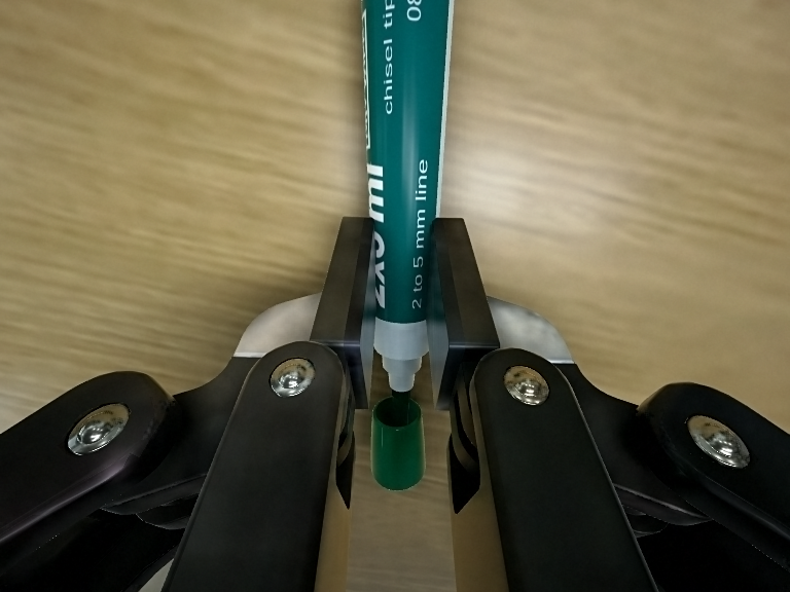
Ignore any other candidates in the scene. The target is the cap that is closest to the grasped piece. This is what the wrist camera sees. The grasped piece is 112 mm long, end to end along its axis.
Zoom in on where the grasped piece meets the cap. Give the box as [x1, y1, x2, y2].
[300, 310, 480, 490]
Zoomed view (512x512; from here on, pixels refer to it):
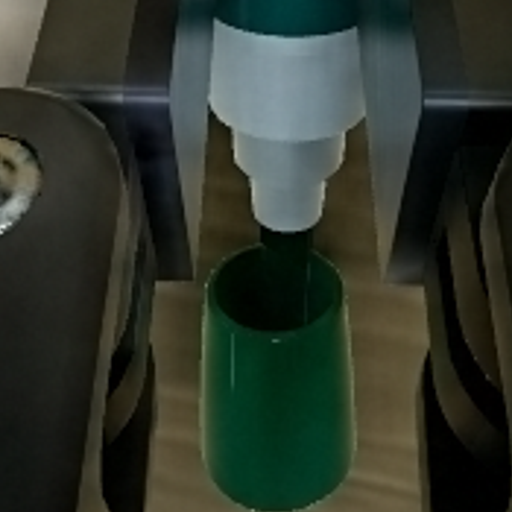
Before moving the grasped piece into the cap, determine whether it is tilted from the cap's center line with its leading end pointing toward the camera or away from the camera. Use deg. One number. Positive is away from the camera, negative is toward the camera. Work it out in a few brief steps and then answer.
If it were straight, the grasped piece would be seen about 51° from end-on
It's seen about 50° from end-on
Its rear end leans 51 - 50 = 1° toward the camera, so its leading end points away from the camera
Answer: 1
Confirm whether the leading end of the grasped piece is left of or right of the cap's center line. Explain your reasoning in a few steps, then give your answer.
Leading end at [295, 257], cap at [274, 286]
Gap along the axis ≈ 5.3 mm
Pushed straight in, it lands at [296, 297]
Its miss has a component of 21.3 px right
Scale that way ≈ 9.02 px/mm
Offset = 21.3 / 9.02 = 2.4 mm
Answer: right
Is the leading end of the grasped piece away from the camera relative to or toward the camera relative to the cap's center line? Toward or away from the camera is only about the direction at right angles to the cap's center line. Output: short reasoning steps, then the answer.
Leading end at [295, 257], cap at [274, 286]
Gap along the axis ≈ 5.3 mm
Pushed straight in, it lands at [296, 297]
Its miss has a component of 11.4 px toward the camera
Scale that way ≈ 6.37 px/mm
Offset = 11.4 / 6.37 = 1.8 mm
Answer: toward
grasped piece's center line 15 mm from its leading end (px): [298, 137]
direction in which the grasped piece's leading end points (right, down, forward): [-0.01, 0.94, 0.35]
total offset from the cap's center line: 3.0 mm
